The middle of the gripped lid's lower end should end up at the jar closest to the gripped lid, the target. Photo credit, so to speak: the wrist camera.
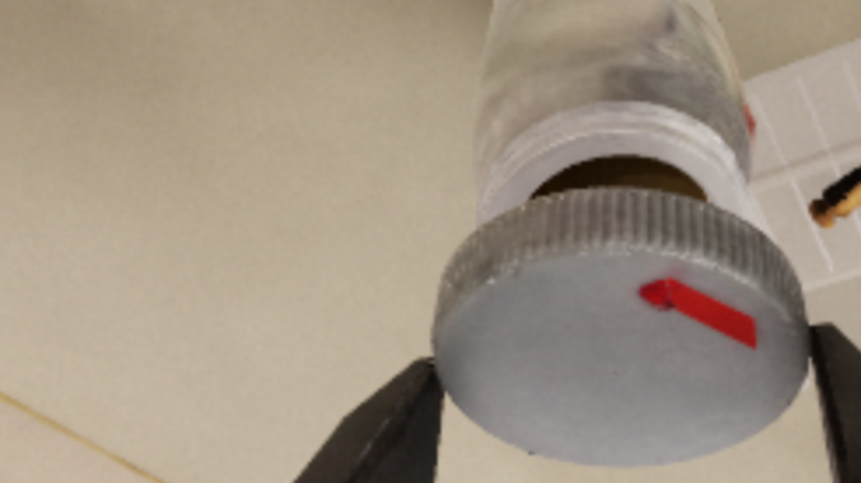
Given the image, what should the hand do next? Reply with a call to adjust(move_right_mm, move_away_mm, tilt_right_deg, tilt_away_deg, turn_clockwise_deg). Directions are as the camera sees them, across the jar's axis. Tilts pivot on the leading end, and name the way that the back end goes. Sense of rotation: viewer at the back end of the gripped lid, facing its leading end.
adjust(0.1, 5.5, 3, -5, 0)
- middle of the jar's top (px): (614, 239)
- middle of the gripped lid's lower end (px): (618, 312)
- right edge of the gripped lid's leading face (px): (802, 310)
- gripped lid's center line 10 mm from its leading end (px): (618, 377)
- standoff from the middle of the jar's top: 19.8 mm
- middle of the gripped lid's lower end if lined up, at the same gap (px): (620, 339)
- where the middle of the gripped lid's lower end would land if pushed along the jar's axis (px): (612, 213)
